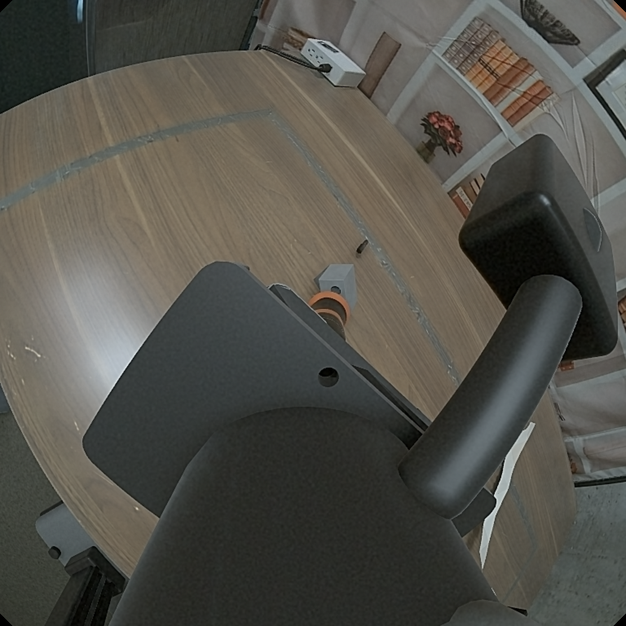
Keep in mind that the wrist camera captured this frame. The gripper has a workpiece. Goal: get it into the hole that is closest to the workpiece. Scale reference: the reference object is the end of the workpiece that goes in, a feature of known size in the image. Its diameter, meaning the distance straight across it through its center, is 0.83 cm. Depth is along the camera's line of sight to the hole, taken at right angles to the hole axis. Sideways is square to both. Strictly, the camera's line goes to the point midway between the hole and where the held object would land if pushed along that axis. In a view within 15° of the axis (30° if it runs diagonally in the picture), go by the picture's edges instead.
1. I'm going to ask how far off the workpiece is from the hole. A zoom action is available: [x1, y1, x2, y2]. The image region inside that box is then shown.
[260, 240, 360, 340]
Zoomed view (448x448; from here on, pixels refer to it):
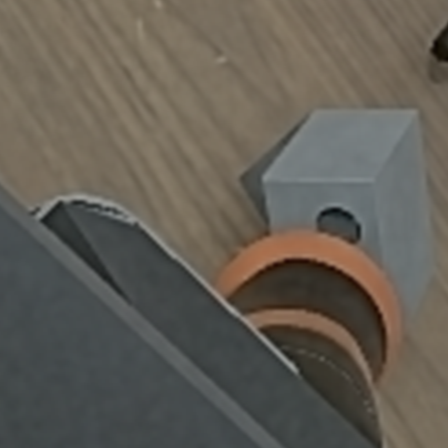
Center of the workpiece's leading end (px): (337, 231)
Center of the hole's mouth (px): (338, 228)
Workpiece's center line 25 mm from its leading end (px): (322, 272)
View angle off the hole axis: 34°
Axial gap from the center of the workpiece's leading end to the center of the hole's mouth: 1.1 mm
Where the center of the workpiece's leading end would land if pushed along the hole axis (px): (339, 228)
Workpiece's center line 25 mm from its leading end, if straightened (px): (298, 294)

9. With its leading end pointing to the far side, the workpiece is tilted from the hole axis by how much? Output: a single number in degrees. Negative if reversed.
16

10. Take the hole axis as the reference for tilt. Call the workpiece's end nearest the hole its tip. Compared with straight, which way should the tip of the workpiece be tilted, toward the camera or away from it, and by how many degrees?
Toward the camera, 16°

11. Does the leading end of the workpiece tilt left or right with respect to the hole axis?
Left

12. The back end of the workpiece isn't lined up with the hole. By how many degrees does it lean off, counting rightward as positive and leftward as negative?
+4°
